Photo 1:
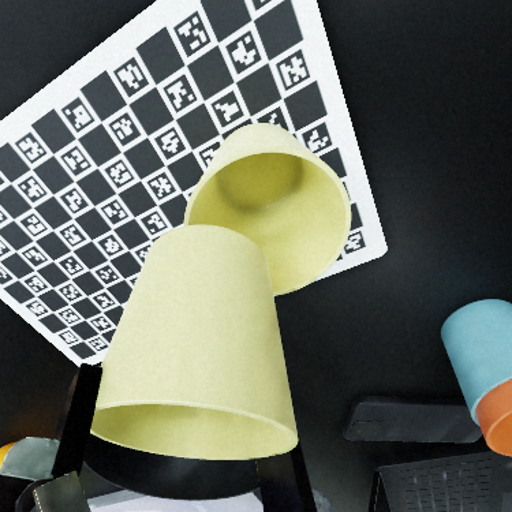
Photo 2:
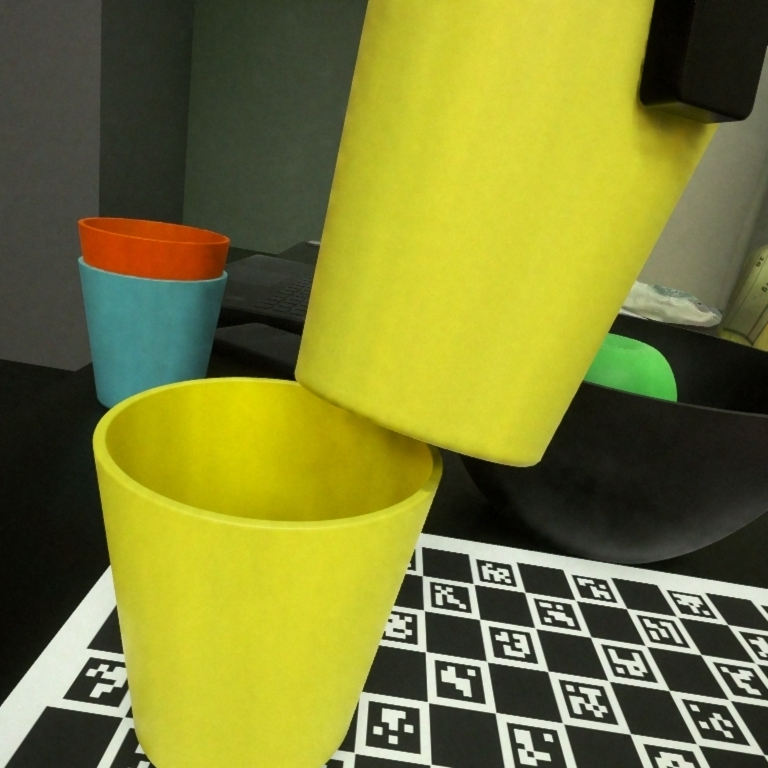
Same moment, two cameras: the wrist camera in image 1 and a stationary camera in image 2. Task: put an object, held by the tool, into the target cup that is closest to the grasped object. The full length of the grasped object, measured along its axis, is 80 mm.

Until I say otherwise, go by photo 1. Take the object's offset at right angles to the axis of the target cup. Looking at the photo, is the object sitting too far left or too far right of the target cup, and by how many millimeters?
Too far left, 27.6 mm

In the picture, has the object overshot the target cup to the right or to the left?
It has overshot to the left.

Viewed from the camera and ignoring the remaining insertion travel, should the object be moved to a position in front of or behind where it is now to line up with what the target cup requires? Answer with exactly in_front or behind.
in_front

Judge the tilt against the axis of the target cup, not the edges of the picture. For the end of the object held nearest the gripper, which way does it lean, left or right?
left

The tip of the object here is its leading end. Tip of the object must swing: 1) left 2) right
1

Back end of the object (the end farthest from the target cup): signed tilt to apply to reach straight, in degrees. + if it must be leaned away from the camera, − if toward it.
-17°

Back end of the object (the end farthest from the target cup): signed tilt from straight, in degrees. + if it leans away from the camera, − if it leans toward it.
17°
